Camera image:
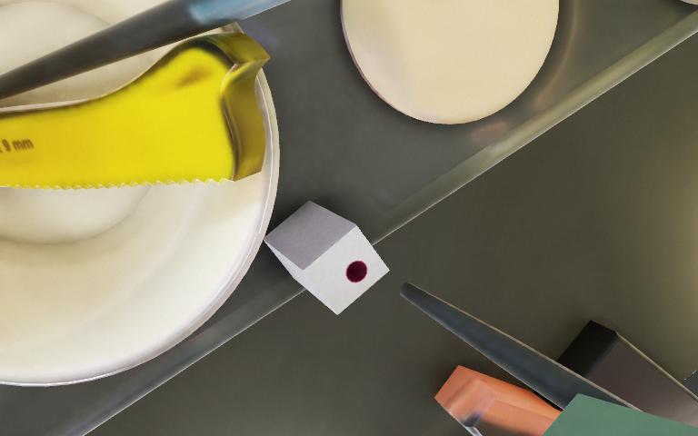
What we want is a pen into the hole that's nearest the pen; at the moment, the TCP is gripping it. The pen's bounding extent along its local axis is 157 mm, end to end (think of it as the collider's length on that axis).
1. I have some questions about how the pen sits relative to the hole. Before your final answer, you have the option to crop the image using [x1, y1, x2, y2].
[350, 200, 490, 340]
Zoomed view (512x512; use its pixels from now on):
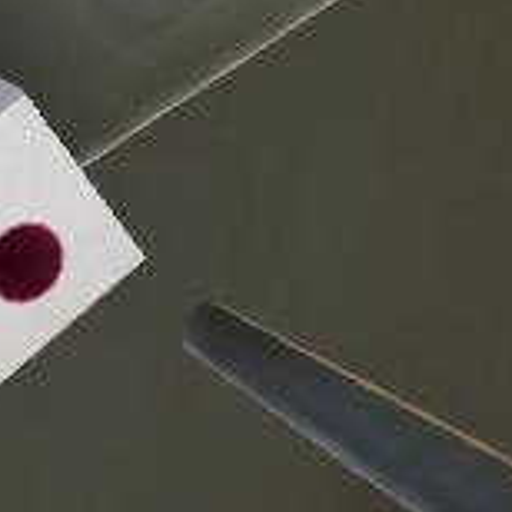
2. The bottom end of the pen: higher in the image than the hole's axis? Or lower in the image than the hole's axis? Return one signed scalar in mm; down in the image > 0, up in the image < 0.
-0.9
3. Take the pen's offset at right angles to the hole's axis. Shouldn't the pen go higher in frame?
No
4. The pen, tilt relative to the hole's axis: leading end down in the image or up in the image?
up
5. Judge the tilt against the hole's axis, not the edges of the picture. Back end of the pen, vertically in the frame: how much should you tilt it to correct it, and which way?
2.2°, up
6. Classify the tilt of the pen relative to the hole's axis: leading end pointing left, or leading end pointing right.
left
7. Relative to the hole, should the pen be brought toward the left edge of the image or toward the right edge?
It should be brought toward the left edge.
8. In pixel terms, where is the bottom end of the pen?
x=200, y=325
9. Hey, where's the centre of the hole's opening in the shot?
x=24, y=262
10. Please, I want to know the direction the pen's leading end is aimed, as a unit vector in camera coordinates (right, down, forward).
[-0.40, -0.21, 0.89]
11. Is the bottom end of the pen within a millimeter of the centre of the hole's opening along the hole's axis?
no
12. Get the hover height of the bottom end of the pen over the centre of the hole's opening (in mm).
23.6 mm
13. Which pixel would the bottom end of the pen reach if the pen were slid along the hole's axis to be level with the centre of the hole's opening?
x=75, y=247
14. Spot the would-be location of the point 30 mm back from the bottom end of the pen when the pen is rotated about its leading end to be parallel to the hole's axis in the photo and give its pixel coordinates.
x=403, y=450
